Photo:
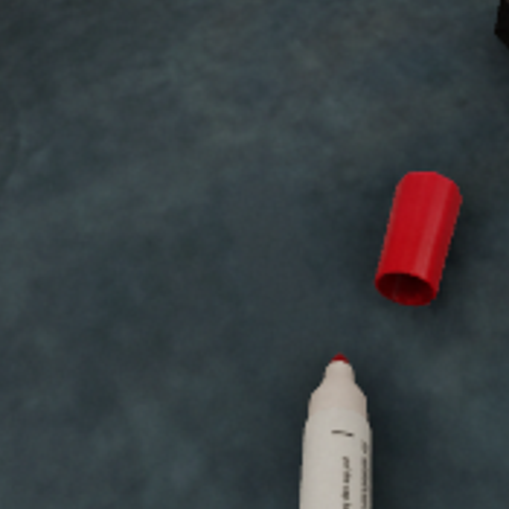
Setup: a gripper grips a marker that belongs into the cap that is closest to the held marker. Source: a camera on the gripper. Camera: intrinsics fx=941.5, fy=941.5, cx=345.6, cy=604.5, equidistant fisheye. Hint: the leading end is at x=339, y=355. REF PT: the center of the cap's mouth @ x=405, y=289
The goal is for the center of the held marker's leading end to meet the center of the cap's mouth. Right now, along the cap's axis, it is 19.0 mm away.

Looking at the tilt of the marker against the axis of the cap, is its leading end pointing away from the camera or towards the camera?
Away
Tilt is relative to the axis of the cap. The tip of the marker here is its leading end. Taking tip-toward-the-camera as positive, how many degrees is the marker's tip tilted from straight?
-23 degrees
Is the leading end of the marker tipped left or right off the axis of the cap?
Left
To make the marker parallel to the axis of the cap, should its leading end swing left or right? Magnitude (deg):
Right, 9°
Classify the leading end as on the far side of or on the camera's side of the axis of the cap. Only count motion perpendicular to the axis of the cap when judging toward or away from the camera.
Far side
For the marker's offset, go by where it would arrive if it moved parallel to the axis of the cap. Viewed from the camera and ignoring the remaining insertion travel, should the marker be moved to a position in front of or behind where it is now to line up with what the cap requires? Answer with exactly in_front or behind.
in_front
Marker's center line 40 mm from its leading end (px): x=336, y=477
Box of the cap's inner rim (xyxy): [378, 273, 432, 304]
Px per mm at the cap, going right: 4.2
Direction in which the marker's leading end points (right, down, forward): [0.01, -0.82, 0.58]
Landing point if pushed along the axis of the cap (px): x=357, y=291
